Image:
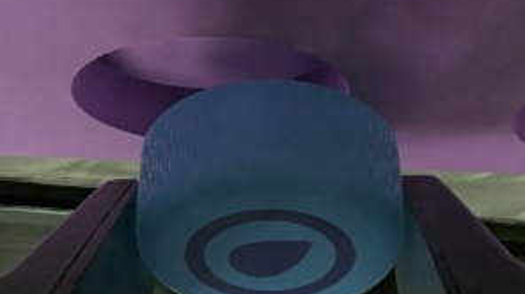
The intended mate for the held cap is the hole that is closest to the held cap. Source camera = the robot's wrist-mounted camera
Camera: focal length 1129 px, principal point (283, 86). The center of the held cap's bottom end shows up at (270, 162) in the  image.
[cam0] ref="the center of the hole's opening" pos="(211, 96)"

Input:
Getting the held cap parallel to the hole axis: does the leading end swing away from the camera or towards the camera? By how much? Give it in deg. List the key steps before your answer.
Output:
If it were straight, the held cap would be seen about 71° from end-on
It's seen about 54° from end-on
Its back end leans 71 - 54 = 17° towards the camera, so its leading end points away from the camera
Answer: Towards, 17°
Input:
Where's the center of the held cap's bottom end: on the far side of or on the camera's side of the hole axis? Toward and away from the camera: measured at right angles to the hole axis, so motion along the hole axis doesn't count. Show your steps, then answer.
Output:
Leading end at (270, 162), hole at (211, 96)
Gap along the axis ≈ 7.2 mm
Pushed straight in, it lands at (269, 110)
Its miss has a component of 14.4 px away from the camera
Scale that way ≈ 2.92 px/mm
Offset = 14.4 / 2.92 = 4.9 mm
Answer: Far side
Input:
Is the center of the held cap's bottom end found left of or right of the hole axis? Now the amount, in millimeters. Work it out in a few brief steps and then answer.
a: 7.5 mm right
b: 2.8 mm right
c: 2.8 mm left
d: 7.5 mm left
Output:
Leading end at (270, 162), hole at (211, 96)
Gap along the axis ≈ 7.2 mm
Pushed straight in, it lands at (269, 110)
Its miss has a component of 58.5 px right
Scale that way ≈ 7.78 px/mm
Offset = 58.5 / 7.78 = 7.5 mm
Answer: a
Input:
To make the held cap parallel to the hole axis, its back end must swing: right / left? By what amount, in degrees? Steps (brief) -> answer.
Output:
Leading end at (270, 162)
10 mm back along its center line: (270, 228)
If it were straight, that would be at (270, 238)
The difference has a component of 1.2 px left
At about 8.08 px/mm, that's 1.2 / 8.08 = 0.1 mm
Its back end leans asin(0.1 / 10) = 1° that way, so its leading end points right
Answer: Right, 1°
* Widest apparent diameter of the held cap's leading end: 258 px
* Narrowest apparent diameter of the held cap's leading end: 152 px
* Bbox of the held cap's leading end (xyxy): [140, 79, 398, 232]
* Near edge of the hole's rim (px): (207, 36)
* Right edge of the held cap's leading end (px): (398, 164)
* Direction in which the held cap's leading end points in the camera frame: [-0.01, -0.76, 0.64]
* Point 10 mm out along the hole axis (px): (210, 171)
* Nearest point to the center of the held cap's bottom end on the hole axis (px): (210, 149)
